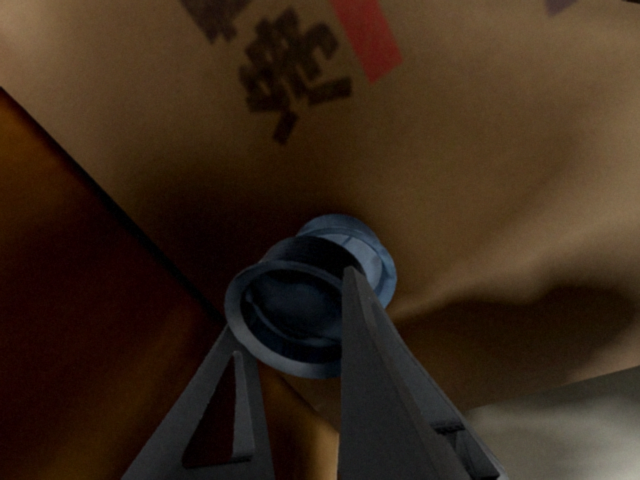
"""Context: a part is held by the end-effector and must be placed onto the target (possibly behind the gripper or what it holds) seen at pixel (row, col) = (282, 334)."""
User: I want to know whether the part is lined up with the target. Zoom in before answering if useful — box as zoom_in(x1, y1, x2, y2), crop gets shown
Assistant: zoom_in(180, 100, 450, 370)
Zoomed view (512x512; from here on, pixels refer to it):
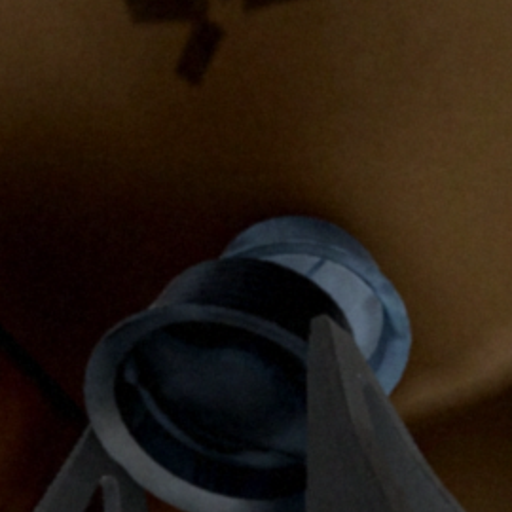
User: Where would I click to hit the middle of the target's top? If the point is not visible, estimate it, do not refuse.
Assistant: (293, 346)
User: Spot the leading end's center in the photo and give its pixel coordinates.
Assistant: (253, 347)
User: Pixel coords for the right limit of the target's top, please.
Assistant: (408, 362)
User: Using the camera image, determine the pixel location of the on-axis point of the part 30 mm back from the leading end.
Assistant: (226, 415)
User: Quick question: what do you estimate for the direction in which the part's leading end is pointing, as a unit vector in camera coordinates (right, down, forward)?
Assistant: [0.22, -0.46, 0.86]
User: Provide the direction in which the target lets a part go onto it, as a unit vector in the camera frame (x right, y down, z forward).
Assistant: [0.09, -0.43, 0.90]
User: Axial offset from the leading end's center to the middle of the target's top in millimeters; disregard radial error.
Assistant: 5.2 mm
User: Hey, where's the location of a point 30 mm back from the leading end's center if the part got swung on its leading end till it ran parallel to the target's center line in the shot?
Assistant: (240, 413)
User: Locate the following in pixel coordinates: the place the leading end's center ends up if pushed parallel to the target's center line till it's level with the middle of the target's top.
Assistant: (255, 338)
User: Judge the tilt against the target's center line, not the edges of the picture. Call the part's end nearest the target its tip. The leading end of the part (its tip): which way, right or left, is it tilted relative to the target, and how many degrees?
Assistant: Right, 7°
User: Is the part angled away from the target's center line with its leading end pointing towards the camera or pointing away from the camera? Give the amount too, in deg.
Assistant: Towards, 4°
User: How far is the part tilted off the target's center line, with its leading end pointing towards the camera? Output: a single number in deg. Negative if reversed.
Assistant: 4
